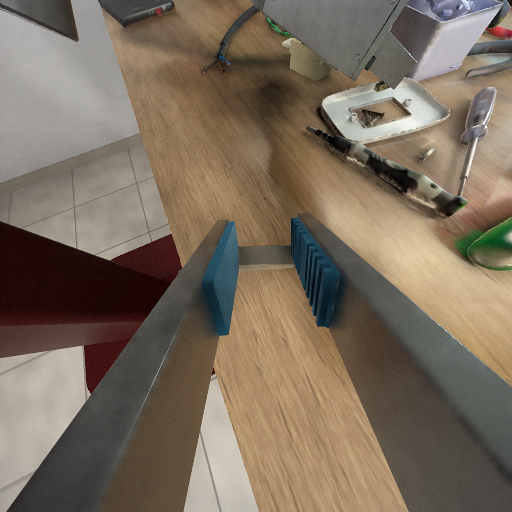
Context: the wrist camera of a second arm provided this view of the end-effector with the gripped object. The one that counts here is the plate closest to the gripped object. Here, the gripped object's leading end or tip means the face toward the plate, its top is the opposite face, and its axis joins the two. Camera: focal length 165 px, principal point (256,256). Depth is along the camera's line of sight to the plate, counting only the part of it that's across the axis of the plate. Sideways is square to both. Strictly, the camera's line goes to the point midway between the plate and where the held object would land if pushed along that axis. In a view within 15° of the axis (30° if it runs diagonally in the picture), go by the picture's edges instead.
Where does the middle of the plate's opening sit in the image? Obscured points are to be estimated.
(382,107)
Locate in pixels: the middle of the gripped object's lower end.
(384,87)
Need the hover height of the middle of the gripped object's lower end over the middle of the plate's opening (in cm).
0.9 cm
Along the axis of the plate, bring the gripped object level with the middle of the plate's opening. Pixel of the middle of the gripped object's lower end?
(379,97)
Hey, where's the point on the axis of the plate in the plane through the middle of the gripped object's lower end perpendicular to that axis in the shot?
(387,97)
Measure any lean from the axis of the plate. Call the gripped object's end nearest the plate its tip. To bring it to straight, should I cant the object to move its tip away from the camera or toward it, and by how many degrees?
Tip toward the camera, 5°
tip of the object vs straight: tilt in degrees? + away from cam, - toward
+5°
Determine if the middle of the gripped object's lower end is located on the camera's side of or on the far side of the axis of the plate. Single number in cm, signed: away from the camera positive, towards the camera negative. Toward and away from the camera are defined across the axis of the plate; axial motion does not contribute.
1.7
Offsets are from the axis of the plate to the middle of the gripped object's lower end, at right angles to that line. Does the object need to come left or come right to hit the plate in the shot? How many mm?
Right, 8 mm
